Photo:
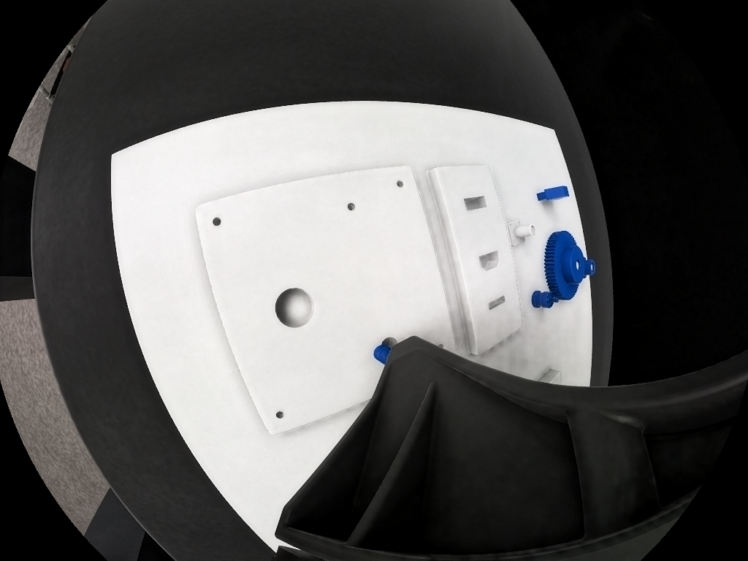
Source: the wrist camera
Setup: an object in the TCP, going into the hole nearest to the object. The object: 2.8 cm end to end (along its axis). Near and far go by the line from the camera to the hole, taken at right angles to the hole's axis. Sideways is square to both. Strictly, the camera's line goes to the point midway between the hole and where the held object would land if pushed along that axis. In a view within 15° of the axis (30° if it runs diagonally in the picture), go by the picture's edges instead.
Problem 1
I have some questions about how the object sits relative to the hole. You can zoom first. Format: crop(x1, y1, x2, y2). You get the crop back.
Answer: crop(310, 300, 410, 400)
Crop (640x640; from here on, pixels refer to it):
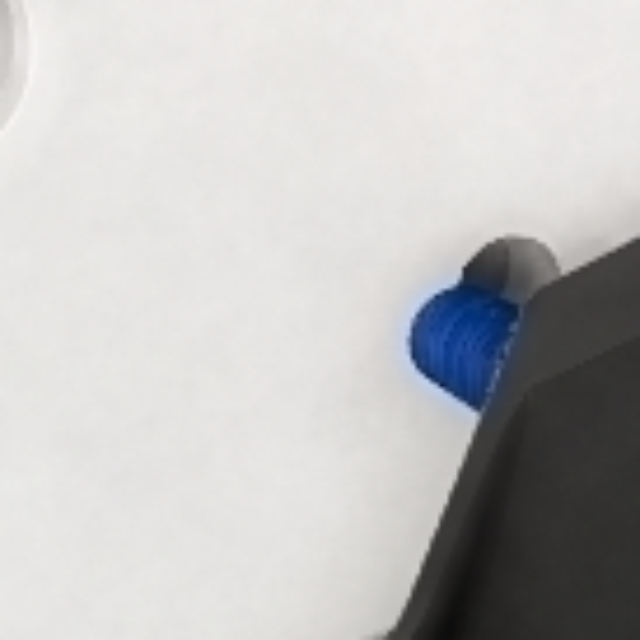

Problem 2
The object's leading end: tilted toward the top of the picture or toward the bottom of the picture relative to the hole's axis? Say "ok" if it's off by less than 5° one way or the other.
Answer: ok

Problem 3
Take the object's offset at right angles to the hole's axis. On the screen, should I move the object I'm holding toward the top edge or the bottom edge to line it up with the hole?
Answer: top

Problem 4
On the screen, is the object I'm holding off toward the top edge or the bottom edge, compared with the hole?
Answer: bottom

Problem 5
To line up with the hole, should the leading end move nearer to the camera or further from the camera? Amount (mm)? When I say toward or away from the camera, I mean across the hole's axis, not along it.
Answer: further, 4 mm

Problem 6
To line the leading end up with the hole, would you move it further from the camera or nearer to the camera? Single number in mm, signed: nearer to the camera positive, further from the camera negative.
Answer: -4

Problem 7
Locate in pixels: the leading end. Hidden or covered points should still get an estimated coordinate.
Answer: [457, 333]

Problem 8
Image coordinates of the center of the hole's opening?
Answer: [511, 292]

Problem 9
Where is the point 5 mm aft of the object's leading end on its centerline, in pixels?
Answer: [485, 351]

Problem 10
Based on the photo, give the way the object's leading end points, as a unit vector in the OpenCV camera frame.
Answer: [-0.39, -0.01, 0.92]

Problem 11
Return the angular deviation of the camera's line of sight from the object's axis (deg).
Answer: 29°

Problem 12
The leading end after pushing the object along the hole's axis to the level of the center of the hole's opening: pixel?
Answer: [443, 325]

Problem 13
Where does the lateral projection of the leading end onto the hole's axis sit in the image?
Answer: [526, 299]

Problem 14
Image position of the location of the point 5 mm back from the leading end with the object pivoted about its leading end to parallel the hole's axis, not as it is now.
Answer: [485, 350]
